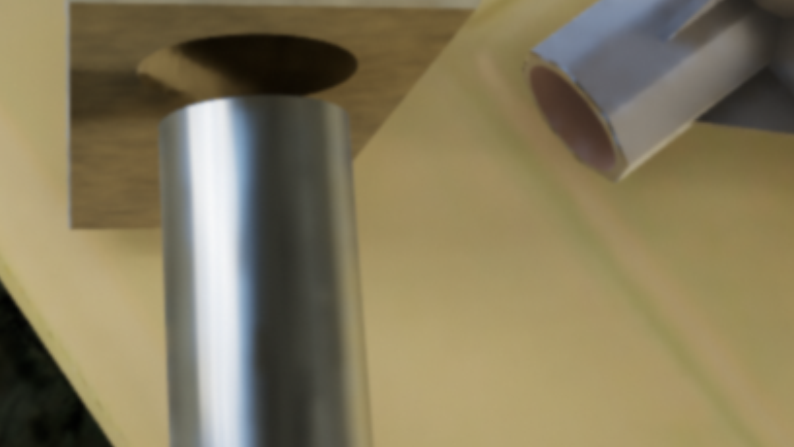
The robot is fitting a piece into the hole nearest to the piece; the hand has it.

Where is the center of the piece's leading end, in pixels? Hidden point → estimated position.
[253, 120]

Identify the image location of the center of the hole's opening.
[247, 71]

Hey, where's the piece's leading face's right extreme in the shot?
[348, 115]

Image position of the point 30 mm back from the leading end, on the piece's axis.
[269, 389]

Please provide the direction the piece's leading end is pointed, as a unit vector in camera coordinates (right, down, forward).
[-0.07, -0.96, 0.27]

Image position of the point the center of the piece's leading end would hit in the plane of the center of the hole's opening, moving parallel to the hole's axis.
[252, 80]

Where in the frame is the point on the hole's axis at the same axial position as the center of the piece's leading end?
[249, 111]

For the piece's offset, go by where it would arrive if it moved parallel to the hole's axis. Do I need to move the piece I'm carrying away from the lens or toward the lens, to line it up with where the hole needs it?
I need to move it toward the lens.

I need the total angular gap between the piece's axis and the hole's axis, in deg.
1.0 degrees
